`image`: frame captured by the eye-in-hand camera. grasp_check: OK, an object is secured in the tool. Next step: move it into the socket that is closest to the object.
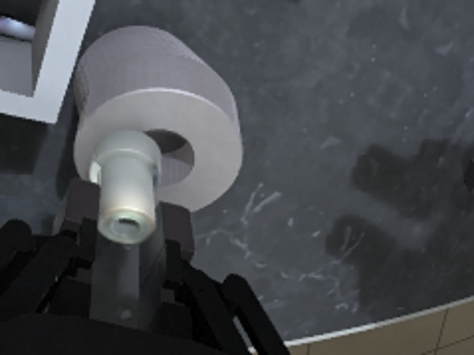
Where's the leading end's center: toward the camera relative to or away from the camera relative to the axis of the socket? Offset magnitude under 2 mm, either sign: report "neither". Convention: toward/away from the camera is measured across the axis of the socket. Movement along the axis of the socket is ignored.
neither

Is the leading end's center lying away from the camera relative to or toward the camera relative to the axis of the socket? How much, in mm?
Toward, 0.8 mm

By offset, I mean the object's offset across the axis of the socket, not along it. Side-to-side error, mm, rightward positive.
-9.0 mm

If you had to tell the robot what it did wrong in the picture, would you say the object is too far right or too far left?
I'd say it's too far left.
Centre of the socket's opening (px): (158, 159)
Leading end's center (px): (126, 156)
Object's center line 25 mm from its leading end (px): (120, 217)

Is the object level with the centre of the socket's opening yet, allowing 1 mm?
Yes
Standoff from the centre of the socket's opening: 0.3 mm
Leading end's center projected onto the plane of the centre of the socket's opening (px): (127, 155)
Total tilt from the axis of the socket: 1.2°
